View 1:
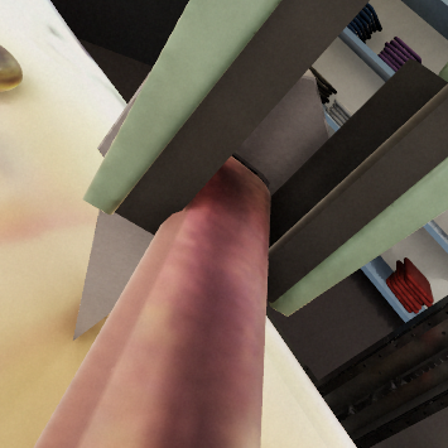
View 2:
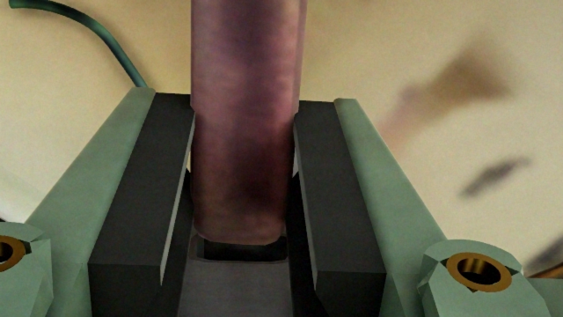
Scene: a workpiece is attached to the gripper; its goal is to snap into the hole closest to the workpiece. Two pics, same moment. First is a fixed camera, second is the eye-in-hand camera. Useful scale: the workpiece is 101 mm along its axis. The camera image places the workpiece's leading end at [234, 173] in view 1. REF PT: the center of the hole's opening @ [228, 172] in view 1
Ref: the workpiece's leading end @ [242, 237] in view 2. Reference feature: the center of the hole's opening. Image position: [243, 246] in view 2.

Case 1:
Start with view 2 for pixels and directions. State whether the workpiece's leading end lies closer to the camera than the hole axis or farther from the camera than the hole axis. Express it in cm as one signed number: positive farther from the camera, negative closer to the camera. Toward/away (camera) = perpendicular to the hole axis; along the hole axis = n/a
-0.26
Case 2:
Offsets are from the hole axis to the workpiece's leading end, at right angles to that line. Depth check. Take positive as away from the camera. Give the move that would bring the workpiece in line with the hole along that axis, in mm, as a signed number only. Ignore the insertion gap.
+2.6
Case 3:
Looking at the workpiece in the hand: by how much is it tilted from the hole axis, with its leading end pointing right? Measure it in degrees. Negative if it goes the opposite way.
0.1
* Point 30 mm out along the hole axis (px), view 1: [204, 251]
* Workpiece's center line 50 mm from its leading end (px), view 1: [173, 404]
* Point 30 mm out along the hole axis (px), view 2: [249, 105]
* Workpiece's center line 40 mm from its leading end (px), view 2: [249, 32]
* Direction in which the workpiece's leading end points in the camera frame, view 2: [-0.06, 0.90, 0.44]
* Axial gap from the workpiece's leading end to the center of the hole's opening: 0.39 cm
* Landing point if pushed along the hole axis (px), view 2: [241, 254]
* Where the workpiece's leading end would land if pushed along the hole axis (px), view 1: [236, 166]
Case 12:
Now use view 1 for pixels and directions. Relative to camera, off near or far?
Near
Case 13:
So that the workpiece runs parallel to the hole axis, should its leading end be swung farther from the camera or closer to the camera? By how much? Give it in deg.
0.0°
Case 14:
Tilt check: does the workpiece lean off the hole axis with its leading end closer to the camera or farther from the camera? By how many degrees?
0.0°
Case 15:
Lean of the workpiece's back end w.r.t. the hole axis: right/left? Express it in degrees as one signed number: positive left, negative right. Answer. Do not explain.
-0.1
